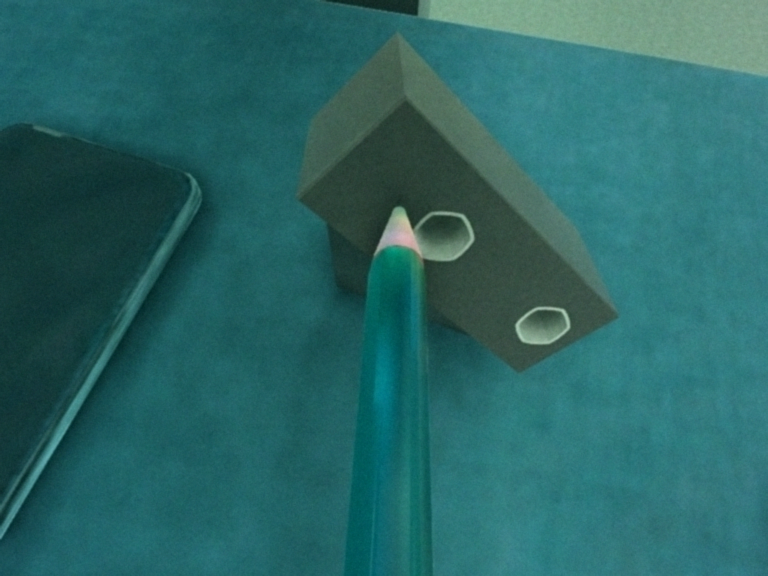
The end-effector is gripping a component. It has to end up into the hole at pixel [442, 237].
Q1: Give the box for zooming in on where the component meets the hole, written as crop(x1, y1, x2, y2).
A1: crop(280, 80, 530, 330)
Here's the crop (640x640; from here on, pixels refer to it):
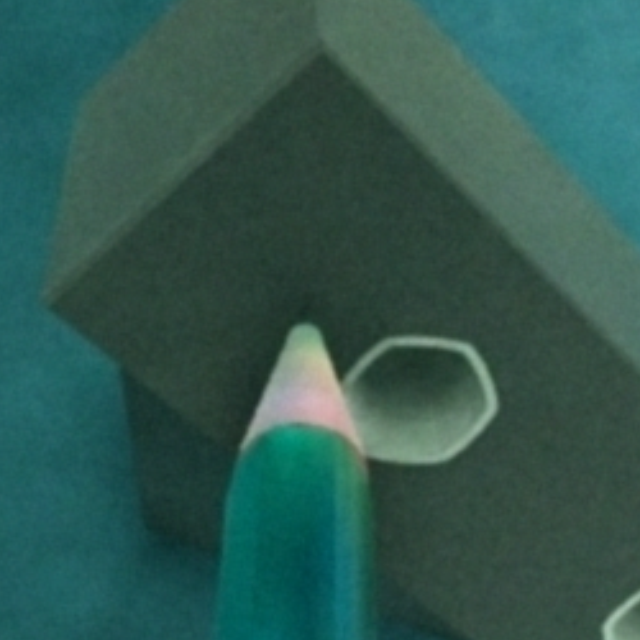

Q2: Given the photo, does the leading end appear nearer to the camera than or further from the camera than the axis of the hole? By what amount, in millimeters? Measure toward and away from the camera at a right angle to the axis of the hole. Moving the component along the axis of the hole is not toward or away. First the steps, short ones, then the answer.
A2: Leading end at [305, 308], hole at [416, 402]
Gap along the axis ≈ 1.2 mm
Pushed straight in, it lands at [304, 298]
Its miss has a component of 117.7 px nearer to the camera
Scale that way ≈ 13.33 px/mm
Offset = 117.7 / 13.33 = 8.8 mm
Answer: nearer, 8.8 mm

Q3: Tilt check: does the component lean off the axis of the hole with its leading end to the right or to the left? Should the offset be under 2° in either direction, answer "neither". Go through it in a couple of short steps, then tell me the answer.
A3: Leading end at [305, 308]
20 mm back along its center line: [298, 534]
If it were straight, that would be at [321, 526]
The difference has a component of 23.5 px to the left
At about 20.21 px/mm, that's 23.5 / 20.21 = 1.2 mm
Its rear end leans asin(1.2 / 20) = 3° that way, so its leading end points to the right
Answer: right

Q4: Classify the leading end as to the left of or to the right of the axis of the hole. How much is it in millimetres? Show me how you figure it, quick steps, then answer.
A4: Leading end at [305, 308], hole at [416, 402]
Gap along the axis ≈ 1.2 mm
Pushed straight in, it lands at [304, 298]
Its miss has a component of 97.7 px to the left
Scale that way ≈ 16.06 px/mm
Offset = 97.7 / 16.06 = 6.1 mm
Answer: left, 6.1 mm

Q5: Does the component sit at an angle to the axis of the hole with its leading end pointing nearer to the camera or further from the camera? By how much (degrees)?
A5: nearer, 1°
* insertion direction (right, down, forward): [-0.02, -0.66, 0.75]
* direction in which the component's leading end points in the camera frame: [0.04, -0.68, 0.74]
